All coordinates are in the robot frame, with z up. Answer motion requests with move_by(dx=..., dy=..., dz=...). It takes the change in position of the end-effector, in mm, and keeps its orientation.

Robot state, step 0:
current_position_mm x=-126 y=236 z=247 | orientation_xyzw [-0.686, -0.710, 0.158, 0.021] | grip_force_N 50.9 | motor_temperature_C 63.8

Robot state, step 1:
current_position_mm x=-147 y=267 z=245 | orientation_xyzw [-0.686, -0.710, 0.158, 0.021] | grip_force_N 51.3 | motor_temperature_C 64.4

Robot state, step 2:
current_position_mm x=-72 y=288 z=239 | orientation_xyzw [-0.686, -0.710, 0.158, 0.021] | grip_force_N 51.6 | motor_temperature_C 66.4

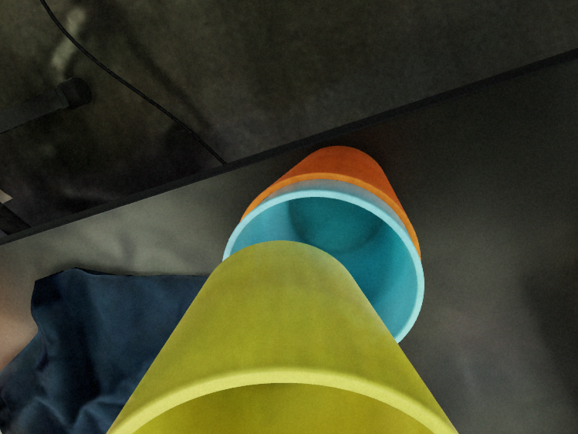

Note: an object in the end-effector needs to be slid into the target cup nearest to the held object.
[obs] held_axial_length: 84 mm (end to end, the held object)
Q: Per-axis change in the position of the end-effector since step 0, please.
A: x=54 y=52 z=-8
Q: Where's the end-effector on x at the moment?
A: -72
